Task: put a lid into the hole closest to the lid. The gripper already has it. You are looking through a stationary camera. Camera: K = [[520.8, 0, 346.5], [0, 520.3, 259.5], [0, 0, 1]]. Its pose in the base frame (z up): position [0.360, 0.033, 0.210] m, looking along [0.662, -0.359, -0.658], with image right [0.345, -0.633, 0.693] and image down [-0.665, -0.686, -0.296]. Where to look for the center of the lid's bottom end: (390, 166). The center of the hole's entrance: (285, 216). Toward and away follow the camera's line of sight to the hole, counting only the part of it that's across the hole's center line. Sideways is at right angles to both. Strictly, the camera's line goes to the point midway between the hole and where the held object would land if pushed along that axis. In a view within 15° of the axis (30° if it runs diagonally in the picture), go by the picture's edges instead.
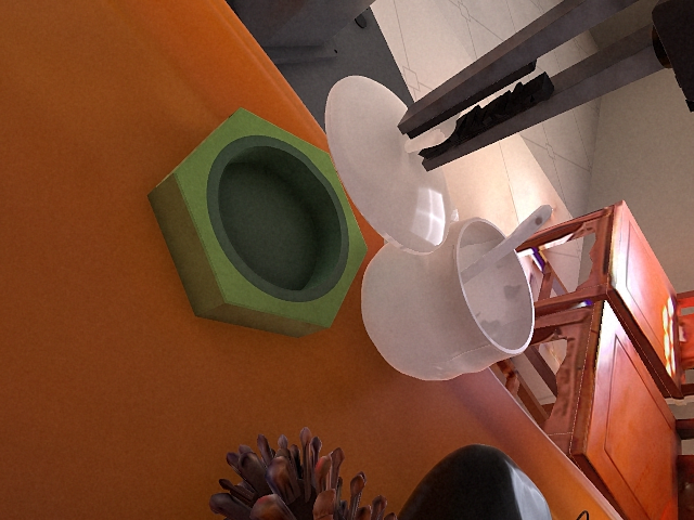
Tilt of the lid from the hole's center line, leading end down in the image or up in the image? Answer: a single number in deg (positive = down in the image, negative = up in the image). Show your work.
Leading end at (390, 166)
30 mm back along its center line: (455, 129)
If it were straight, that would be at (453, 131)
The difference has a component of 0.1 px up in the image
At about 2.81 px/mm, that's 0.1 / 2.81 = 0.0 mm
Its back end leans asin(0.0 / 30) = 0° that way
Answer: 0
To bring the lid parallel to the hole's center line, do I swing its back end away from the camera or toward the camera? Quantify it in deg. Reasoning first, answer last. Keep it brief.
If it were straight, the lid would be seen about 58° from end-on
It's seen about 63° from end-on
Its back end leans 63 - 58 = 5° away from the camera, so its leading end points toward the camera
Answer: Toward, 5°
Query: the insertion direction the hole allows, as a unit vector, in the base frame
[0.00, 0.00, -1.00]
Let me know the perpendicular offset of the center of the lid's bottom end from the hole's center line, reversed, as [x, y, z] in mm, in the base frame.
[8.5, 0.5, 0.0]
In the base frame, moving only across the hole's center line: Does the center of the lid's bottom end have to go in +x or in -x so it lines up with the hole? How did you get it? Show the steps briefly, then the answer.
Move down in the image ≈ -3.3 mm, along [-0.33, -0.95, 0.00]
Move away from the camera ≈ 7.9 mm, along [0.95, -0.33, 0.00]
x: -3.3 × -0.33 + 7.9 × 0.95 = 8.6 mm
Answer: +x
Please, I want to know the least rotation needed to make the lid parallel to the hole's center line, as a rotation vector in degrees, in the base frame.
[-2, -5, 0]
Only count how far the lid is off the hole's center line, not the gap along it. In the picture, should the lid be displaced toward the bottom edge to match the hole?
No
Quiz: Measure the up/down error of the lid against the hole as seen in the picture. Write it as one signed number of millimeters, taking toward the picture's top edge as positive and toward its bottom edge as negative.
-3.3 mm
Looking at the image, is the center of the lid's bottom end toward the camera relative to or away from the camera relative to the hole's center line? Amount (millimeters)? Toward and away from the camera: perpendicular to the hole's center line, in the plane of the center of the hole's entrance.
Toward, 7.9 mm
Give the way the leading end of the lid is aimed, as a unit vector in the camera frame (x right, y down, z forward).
[-0.74, 0.33, 0.59]
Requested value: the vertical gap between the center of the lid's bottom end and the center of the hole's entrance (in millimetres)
72.4 mm
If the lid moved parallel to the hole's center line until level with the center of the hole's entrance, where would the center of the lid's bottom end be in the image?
(279, 227)
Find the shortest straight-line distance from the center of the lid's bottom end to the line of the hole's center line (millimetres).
8.5 mm
